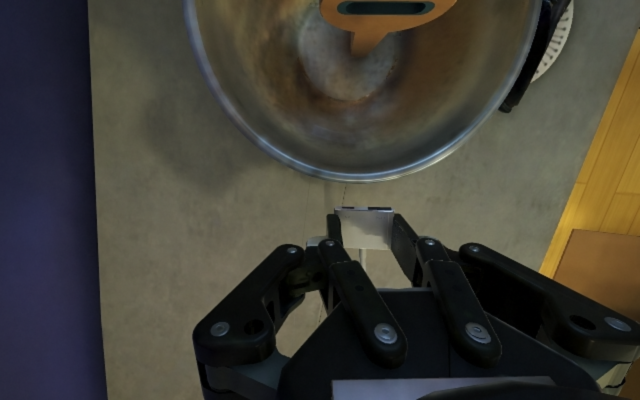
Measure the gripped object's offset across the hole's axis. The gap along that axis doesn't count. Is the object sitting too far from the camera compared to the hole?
Yes
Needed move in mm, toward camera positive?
4.9 mm
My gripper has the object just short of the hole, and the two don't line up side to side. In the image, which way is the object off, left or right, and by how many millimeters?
Left, 6.6 mm
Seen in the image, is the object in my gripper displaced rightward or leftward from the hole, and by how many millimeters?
Leftward, 6.6 mm
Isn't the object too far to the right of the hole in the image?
No
